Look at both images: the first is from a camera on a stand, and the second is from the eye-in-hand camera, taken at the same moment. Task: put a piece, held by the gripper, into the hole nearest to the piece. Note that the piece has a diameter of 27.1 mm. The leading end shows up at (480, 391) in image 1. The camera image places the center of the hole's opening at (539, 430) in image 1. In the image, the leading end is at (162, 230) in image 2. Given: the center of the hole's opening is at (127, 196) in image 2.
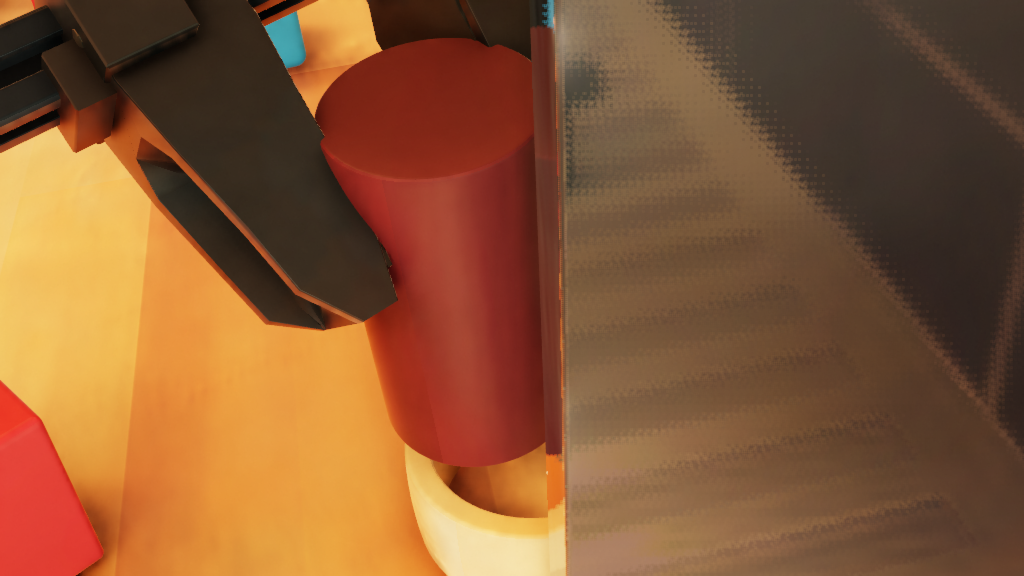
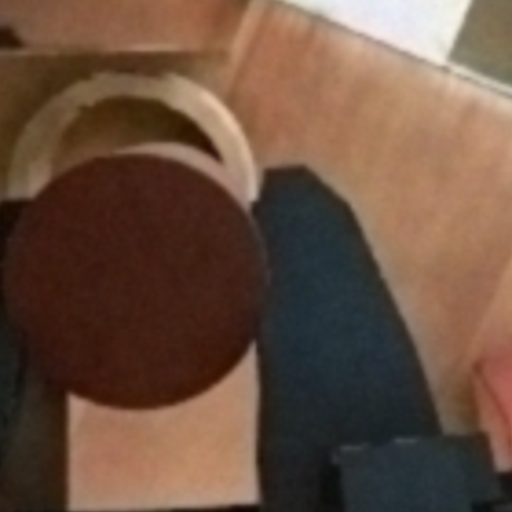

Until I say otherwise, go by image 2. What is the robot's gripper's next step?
Swing the piece's back end 3.3 degrees to the left and 5.6 degrees toward the bottom of the picture, pivoting on its leading end. Move the piece 7 mm to the left and 3 mm toward the top of the picture. Then guide it straight in.
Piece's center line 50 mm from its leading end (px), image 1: (432, 108)
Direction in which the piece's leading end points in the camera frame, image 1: [0.09, 0.70, 0.70]
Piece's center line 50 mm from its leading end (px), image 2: (134, 283)
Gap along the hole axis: 10 mm
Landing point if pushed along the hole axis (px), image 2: (169, 218)
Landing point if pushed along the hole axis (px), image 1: (488, 438)

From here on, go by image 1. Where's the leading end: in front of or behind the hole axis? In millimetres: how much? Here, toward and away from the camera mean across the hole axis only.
0 mm

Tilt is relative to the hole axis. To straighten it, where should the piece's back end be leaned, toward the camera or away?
It should be leaned away from the camera.
